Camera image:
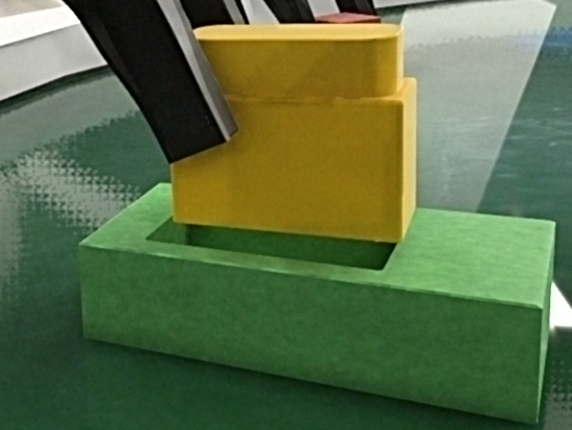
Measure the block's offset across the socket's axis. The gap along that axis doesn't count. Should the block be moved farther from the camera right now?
Yes
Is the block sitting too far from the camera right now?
No
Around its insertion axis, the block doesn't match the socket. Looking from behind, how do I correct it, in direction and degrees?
Clockwise by 2°
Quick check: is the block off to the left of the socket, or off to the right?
It's off to the right.
